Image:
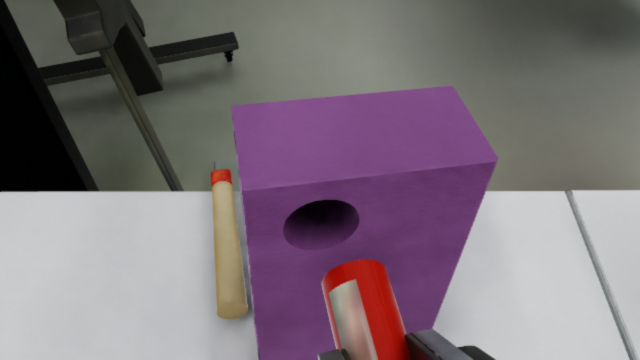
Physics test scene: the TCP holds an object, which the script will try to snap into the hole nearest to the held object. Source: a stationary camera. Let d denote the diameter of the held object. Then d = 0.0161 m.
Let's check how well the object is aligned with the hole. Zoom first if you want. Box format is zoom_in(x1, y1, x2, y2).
zoom_in(190, 120, 430, 360)
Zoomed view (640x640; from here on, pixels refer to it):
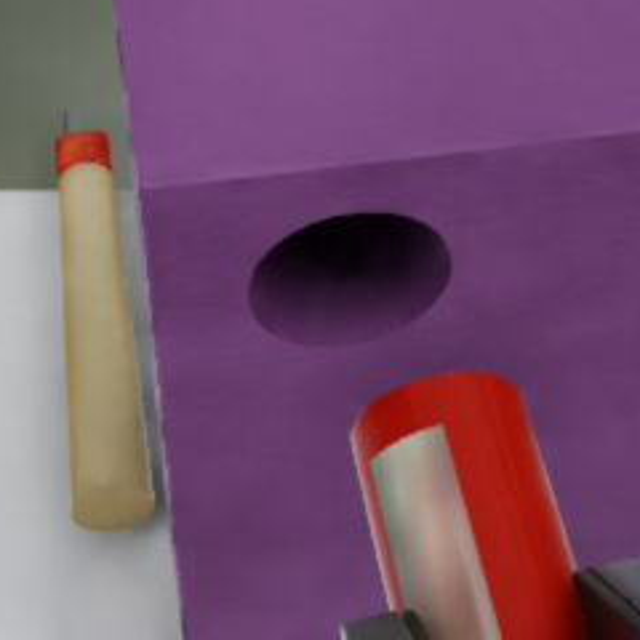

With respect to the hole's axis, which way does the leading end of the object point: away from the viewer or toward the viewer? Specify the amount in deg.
4.3° toward

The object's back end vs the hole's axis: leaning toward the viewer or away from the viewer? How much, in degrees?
4.3° away
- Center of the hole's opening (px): (350, 282)
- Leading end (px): (435, 417)
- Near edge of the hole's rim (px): (331, 217)
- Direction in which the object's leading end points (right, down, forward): [-0.20, -0.76, 0.62]
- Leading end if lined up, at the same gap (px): (387, 426)
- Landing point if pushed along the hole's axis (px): (395, 275)
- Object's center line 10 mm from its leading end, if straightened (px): (463, 513)
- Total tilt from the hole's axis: 4.4°
